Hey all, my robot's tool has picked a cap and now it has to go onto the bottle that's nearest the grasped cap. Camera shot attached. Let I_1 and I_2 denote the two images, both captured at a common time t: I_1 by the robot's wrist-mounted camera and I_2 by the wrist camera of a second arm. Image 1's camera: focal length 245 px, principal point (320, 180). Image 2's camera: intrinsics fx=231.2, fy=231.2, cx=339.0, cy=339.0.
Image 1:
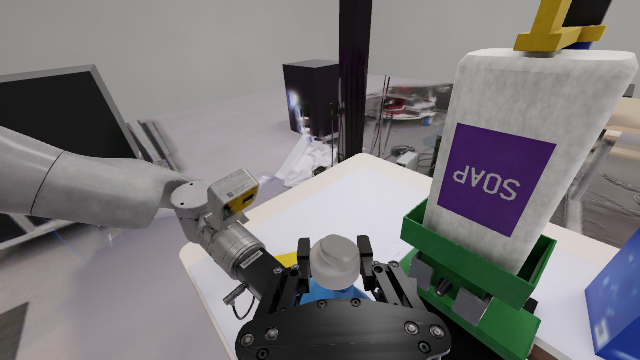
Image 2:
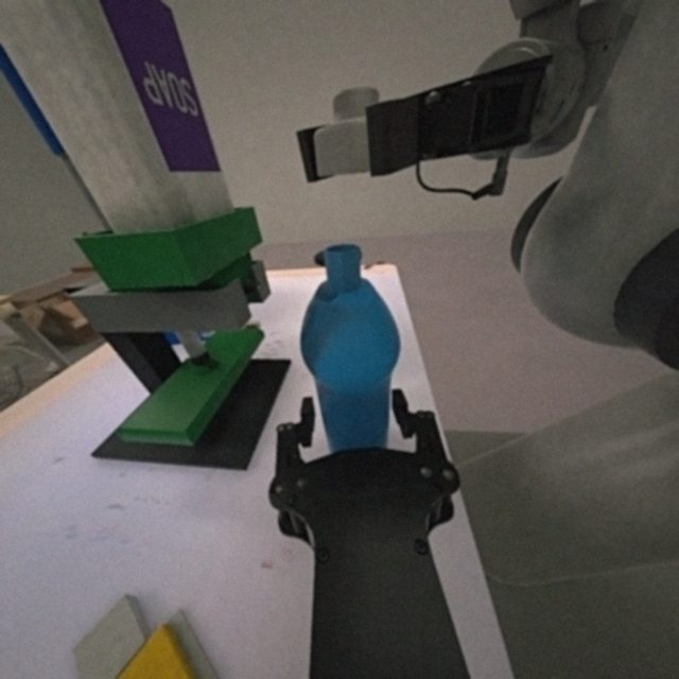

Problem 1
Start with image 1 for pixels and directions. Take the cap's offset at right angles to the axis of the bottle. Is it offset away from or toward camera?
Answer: Toward
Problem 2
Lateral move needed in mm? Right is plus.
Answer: 4.5 mm
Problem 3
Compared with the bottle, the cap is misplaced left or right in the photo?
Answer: Left
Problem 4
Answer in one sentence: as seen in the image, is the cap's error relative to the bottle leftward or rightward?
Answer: Its error is leftward.
